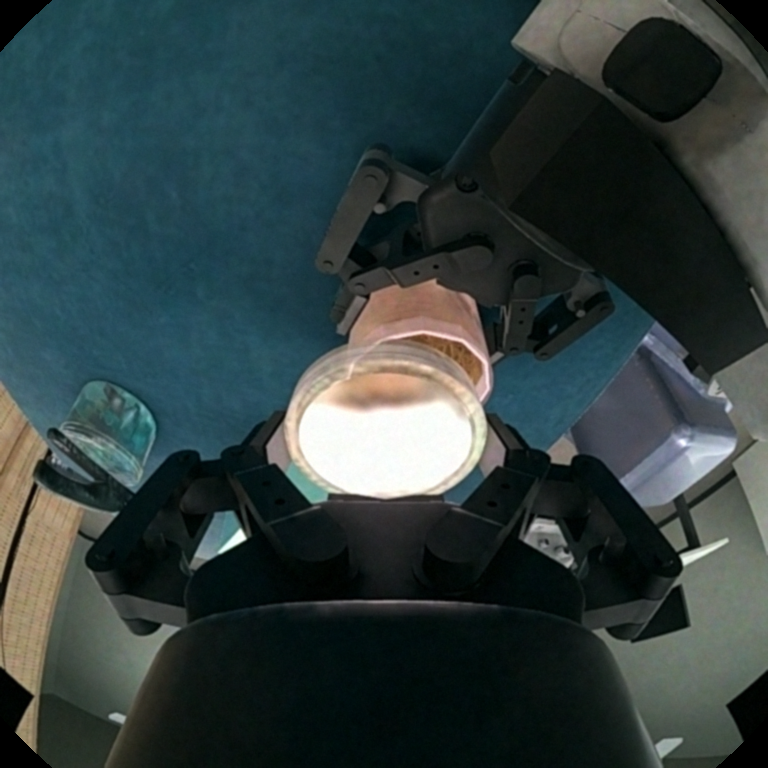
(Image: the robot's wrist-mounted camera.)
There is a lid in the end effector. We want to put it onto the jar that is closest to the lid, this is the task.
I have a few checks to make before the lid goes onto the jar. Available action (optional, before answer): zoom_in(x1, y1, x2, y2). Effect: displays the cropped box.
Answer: zoom_in(250, 170, 600, 520)
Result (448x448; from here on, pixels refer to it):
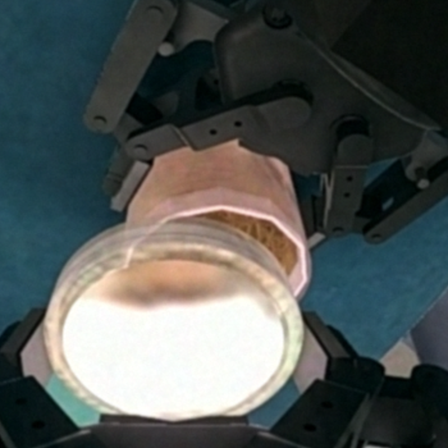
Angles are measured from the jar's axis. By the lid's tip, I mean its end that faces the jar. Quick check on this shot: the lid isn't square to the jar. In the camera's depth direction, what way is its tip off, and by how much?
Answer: Away from the camera, 11.5°
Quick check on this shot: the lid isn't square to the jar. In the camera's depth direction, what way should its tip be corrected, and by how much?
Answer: Toward the camera, 11.5°
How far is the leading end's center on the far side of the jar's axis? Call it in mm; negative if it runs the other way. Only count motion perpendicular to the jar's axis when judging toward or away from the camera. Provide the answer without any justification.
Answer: -11
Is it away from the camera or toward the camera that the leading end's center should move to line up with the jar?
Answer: Away
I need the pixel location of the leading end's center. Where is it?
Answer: (173, 323)
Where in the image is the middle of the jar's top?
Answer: (212, 280)
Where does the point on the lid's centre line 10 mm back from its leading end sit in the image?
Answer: (173, 344)
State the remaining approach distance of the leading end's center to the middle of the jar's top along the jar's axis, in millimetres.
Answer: 29 mm
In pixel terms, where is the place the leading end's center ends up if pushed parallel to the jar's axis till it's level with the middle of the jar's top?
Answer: (173, 262)
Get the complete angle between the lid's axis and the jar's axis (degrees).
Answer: 11.5
